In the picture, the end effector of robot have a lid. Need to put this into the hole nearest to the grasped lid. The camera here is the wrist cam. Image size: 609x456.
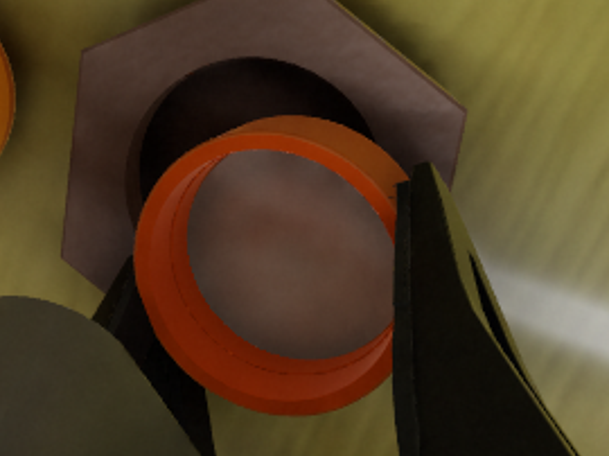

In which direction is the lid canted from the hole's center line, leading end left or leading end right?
right
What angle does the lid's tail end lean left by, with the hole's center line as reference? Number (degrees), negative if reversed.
12
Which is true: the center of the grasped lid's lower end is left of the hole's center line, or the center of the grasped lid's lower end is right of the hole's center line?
right
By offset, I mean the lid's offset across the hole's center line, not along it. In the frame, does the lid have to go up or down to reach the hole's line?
It has to go up in the frame.
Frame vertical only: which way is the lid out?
Toward the bottom
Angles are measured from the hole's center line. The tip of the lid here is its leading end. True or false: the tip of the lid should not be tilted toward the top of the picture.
True
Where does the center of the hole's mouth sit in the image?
(251, 189)
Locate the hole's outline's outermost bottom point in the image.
(249, 313)
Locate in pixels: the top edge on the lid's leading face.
(300, 114)
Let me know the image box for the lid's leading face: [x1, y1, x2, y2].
[176, 114, 434, 370]
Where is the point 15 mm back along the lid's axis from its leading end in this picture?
(274, 272)
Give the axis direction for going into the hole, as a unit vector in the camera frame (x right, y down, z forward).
[0.17, -0.21, 0.96]
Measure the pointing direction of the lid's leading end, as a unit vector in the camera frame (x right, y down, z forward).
[0.37, -0.24, 0.90]
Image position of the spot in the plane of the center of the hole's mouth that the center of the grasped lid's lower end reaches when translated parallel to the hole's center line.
(301, 236)
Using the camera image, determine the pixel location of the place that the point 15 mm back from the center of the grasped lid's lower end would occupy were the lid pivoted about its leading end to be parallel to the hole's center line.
(292, 270)
